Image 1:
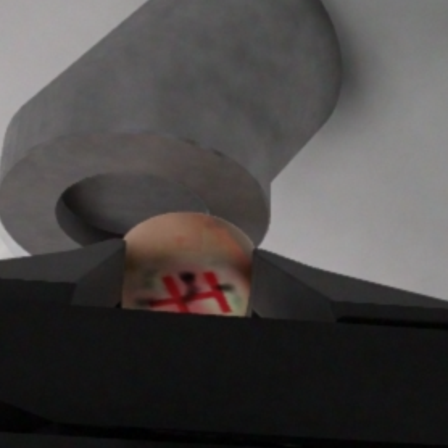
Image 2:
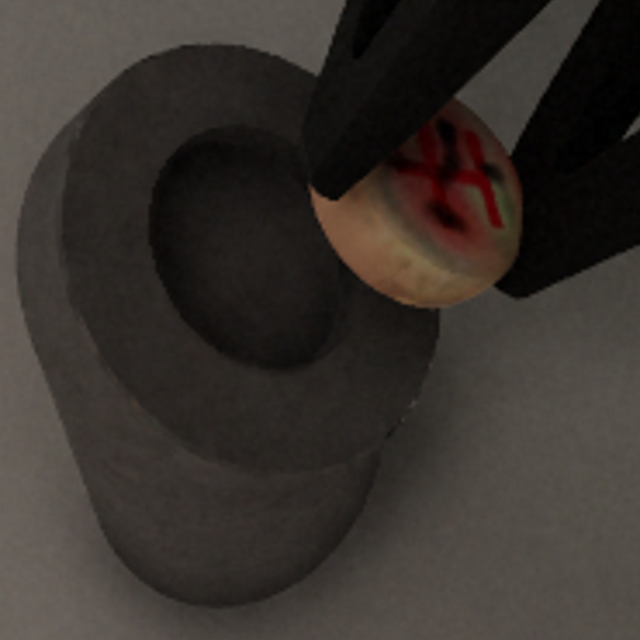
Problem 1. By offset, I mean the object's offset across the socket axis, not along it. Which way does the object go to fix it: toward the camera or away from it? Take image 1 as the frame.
Away from the camera, 6.2 mm.
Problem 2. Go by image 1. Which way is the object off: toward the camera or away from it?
Toward the camera, 6.2 mm.
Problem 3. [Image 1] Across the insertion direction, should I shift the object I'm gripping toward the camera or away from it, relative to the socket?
I should shift it away from the camera.
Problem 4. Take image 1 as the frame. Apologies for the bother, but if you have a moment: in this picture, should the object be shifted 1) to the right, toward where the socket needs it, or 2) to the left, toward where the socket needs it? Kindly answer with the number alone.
2
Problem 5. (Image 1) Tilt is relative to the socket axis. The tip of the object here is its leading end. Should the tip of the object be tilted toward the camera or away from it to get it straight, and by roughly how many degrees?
Toward the camera, 7°
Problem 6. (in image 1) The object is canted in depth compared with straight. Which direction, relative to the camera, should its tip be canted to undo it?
Toward the camera
